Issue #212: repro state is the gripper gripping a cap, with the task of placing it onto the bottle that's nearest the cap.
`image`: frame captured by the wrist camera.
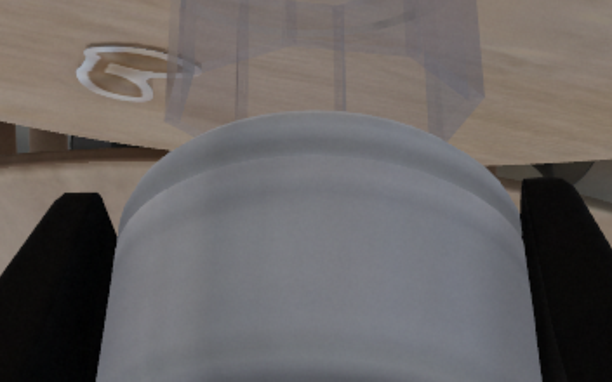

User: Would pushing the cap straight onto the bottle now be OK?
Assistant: No. Tilt the cap's rear end 16 deg away from the camera, pivoting on its leading end. Move the cap 1.8 mm toward the camera. Then slide it straight on.
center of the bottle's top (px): (318, 110)
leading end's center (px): (318, 220)
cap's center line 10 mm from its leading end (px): (317, 329)
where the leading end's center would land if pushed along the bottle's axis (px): (316, 118)
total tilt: 16 deg
